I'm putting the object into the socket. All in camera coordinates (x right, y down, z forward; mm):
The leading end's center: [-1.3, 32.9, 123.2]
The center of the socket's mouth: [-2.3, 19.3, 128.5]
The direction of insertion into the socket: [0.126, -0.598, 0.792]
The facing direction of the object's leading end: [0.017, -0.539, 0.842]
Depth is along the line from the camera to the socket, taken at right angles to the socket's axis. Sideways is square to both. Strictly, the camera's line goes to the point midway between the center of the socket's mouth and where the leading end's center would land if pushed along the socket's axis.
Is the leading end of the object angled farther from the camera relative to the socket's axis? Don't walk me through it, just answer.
Yes

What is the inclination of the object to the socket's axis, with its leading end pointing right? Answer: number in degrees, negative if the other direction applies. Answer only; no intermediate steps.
-6

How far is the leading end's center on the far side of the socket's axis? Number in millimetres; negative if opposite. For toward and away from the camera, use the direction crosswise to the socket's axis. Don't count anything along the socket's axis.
7

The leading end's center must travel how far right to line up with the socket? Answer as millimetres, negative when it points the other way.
-4
